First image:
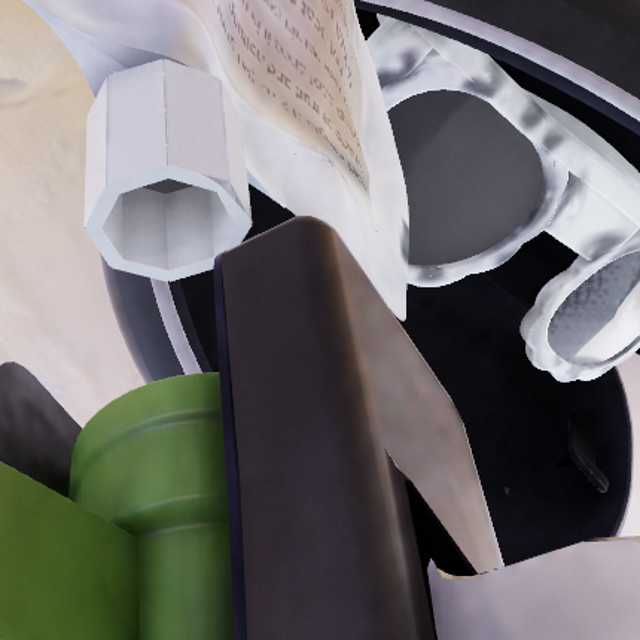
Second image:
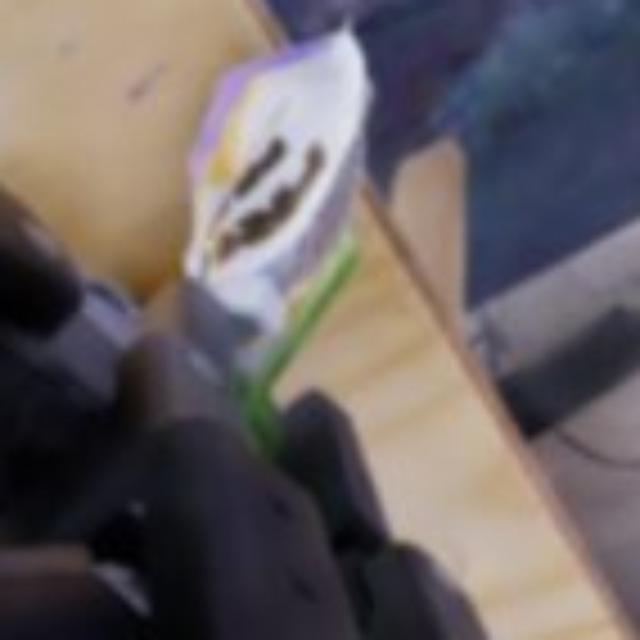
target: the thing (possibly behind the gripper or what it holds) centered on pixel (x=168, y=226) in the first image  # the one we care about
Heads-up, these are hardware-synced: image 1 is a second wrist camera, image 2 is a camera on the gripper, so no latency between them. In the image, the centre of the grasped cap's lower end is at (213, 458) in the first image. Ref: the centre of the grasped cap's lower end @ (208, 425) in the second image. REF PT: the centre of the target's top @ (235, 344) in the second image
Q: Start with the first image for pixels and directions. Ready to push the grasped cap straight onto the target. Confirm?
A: Not yet. Swing the grasped cap's rear end 3.0° to the right and 3.5° away from the viewer, pivoting on its leading end. Move the grasped cap 2.1 mm to the left and 1.4 mm toward the viewer. Then slide it straight on.
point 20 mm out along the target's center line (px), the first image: (179, 453)
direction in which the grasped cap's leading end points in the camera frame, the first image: [0.00, -0.67, 0.74]
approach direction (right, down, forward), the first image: [-0.05, -0.71, 0.70]
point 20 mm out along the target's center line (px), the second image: (213, 409)
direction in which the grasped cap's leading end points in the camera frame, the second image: [0.09, -0.09, 0.99]
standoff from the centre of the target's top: 19.6 mm
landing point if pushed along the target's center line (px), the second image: (229, 360)
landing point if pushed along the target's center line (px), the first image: (197, 237)
